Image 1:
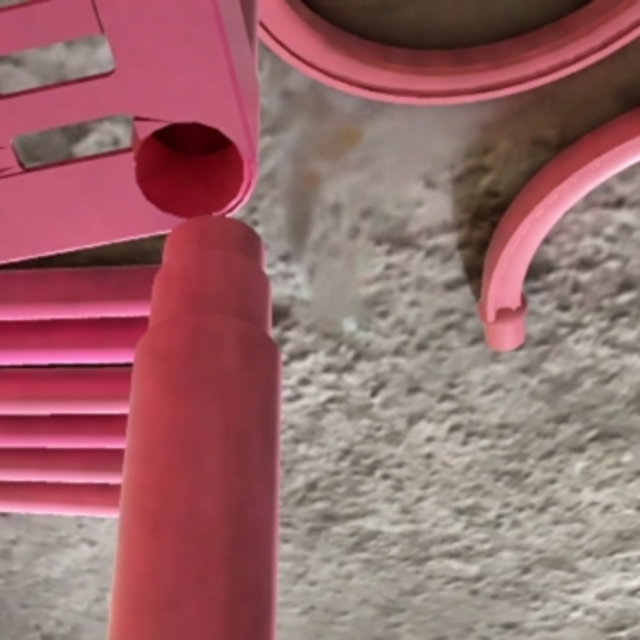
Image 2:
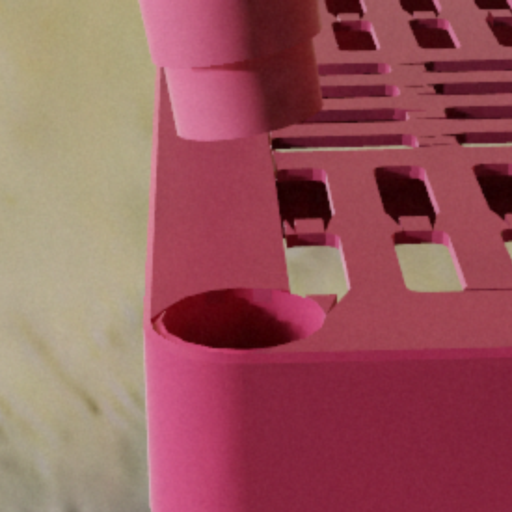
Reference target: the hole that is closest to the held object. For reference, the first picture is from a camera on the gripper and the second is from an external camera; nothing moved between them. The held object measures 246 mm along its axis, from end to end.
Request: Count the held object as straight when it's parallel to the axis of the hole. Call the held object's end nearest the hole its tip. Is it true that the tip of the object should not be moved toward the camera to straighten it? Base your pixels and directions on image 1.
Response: Yes
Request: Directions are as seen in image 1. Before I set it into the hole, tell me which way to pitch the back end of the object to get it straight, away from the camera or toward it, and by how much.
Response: Toward the camera by 10°
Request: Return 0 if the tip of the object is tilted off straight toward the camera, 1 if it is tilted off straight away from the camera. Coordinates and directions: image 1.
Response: 0
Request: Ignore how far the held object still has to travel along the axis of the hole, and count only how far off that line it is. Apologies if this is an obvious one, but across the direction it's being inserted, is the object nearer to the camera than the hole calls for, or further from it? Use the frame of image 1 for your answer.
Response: nearer
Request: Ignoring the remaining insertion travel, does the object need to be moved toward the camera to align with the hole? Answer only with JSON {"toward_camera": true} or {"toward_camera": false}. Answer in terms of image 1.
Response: {"toward_camera": false}
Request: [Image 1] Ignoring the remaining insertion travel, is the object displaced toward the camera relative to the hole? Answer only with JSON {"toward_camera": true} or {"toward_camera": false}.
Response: {"toward_camera": true}
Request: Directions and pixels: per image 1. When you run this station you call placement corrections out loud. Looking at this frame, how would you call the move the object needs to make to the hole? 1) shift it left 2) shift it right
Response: 1
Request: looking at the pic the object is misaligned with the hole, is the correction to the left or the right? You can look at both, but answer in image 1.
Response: to the left
